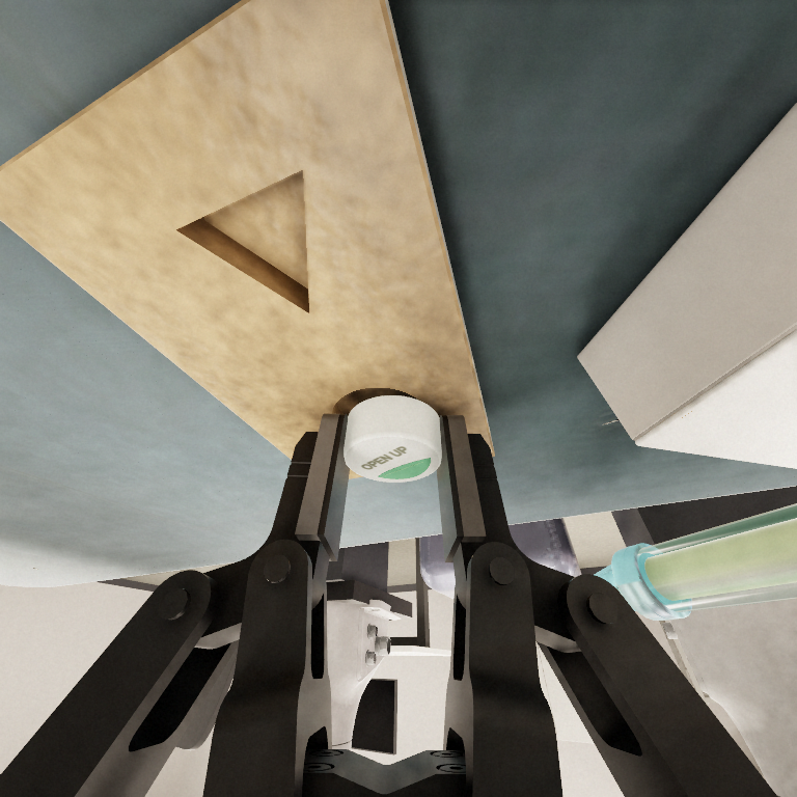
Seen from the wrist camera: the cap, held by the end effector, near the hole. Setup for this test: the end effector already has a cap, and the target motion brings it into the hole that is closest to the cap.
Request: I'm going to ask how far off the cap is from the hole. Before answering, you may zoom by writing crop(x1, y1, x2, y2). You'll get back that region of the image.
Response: crop(260, 320, 490, 550)
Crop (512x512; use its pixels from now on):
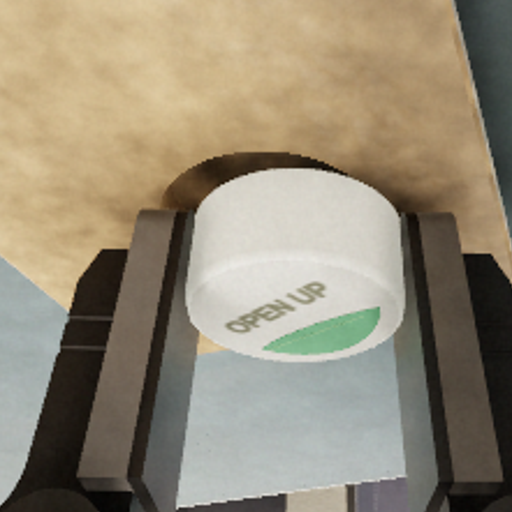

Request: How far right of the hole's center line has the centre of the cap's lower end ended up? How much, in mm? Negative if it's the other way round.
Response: 4.4

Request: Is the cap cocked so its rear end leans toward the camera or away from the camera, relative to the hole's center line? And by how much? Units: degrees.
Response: away, 1°

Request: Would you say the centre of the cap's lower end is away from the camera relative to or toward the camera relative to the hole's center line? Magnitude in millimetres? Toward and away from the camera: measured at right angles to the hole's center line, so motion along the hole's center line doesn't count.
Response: toward, 0.7 mm

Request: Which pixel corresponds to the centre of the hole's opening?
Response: x=269, y=225

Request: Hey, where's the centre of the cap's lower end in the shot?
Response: x=297, y=233

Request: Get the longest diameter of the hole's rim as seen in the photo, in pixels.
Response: 219 px

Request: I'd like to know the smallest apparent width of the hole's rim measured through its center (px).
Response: 131 px

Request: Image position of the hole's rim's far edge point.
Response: x=267, y=283

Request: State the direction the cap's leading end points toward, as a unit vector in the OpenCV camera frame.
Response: [0.02, -0.77, 0.64]

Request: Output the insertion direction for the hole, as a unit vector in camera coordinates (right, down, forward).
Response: [0.02, -0.76, 0.65]

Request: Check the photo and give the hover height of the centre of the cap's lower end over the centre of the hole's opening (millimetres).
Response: 1.8 mm

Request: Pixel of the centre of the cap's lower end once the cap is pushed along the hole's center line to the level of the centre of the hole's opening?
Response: x=298, y=223

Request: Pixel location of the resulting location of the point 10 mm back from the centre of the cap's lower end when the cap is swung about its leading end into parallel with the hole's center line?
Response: x=295, y=291
